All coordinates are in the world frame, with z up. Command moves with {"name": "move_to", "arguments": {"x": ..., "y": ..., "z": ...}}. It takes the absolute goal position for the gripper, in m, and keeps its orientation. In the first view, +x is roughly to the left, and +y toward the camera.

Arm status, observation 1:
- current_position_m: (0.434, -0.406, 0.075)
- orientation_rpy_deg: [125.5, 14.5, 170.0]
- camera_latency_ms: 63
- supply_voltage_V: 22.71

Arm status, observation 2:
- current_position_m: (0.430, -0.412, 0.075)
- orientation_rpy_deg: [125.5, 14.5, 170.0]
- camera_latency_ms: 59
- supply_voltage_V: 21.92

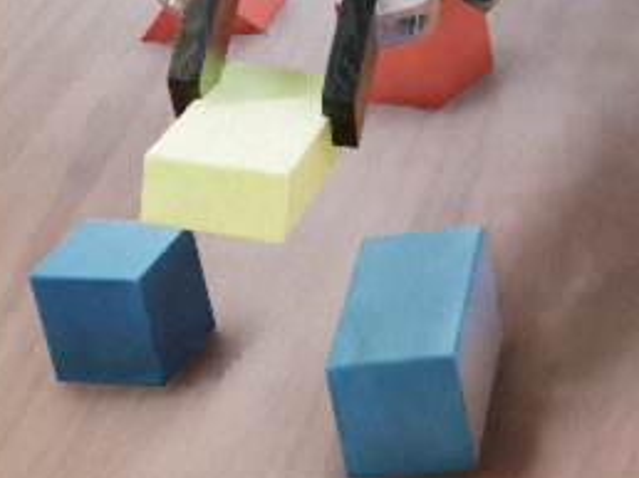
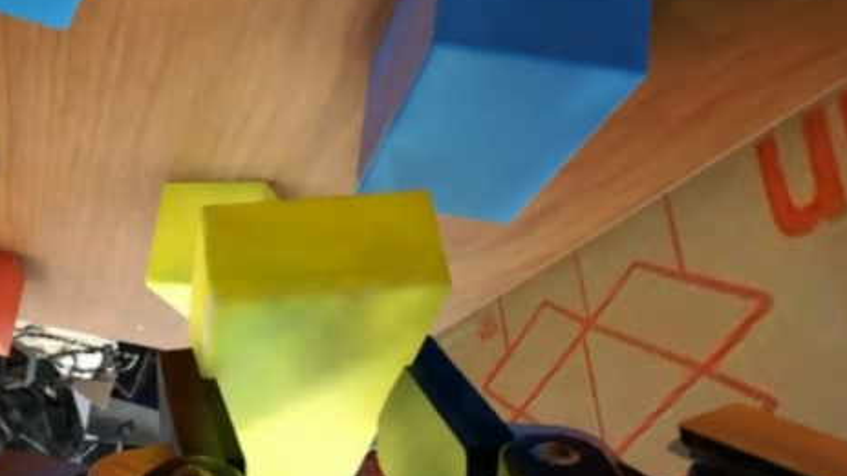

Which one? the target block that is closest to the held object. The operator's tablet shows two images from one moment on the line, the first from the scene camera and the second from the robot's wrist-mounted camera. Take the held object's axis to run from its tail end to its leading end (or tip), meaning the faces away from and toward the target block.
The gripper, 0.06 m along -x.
{"name": "move_to", "arguments": {"x": 0.370, "y": -0.412, "z": 0.075}}
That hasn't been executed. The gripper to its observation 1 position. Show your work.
Now at (0.430, -0.412, 0.075)
Move by (0.004, 0.006, 0.000)
x: 0.430 + 0.004 = 0.434
y: -0.412 + 0.006 = -0.406
z: 0.075 + 0.000 = 0.075
Answer: {"name": "move_to", "arguments": {"x": 0.434, "y": -0.406, "z": 0.075}}
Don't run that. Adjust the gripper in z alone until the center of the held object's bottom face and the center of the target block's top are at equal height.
{"name": "move_to", "arguments": {"x": 0.430, "y": -0.412, "z": 0.039}}
